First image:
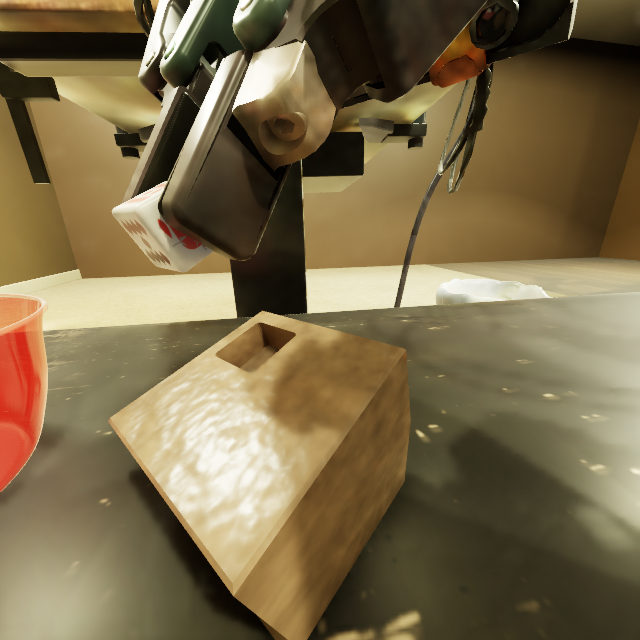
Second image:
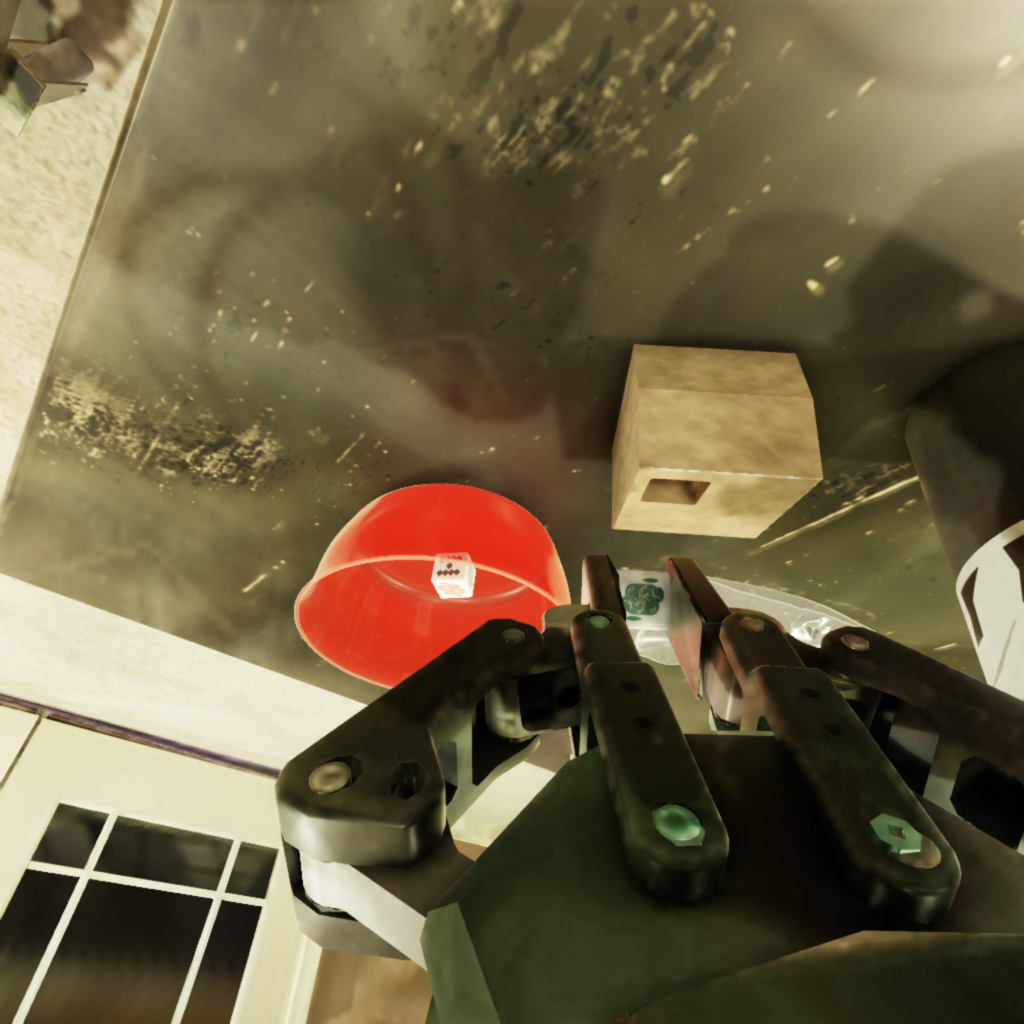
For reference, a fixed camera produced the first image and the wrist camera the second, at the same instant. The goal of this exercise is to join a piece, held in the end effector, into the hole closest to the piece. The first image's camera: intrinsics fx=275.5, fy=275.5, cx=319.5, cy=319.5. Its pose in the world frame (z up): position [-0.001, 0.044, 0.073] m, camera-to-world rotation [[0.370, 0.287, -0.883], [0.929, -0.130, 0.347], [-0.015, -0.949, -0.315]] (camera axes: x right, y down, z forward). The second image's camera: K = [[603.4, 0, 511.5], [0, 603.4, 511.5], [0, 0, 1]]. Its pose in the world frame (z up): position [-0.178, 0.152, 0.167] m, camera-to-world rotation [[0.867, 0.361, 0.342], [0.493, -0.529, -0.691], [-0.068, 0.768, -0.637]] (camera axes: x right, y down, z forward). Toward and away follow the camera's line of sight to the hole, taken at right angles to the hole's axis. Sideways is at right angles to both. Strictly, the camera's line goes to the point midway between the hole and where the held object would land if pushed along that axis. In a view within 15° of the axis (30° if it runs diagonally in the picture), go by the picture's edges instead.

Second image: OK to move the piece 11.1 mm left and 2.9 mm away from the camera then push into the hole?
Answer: No. That move goes the wrong way. Swing the piece's tail end 11° toward the camera, pivoting on its leading end. Move the piece 11.1 mm right and 2.9 mm away from the camera. Then slide it straight in.
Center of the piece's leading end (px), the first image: [194, 253]
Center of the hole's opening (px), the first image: [255, 344]
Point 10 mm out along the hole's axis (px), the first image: [242, 314]
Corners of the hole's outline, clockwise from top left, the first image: [213, 354], [258, 321], [298, 333], [251, 374]
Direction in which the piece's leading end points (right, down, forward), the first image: [0.31, 0.71, 0.64]
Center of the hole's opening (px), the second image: [674, 492]
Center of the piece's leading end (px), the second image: [636, 572]
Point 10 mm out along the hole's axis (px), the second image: [674, 522]
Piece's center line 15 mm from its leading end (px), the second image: [635, 625]
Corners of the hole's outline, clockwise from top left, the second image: [651, 478], [711, 481], [694, 505], [639, 501]
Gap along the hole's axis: 26.3 mm
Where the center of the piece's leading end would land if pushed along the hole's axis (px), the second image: [636, 489]
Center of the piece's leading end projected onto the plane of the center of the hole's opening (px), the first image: [233, 334]
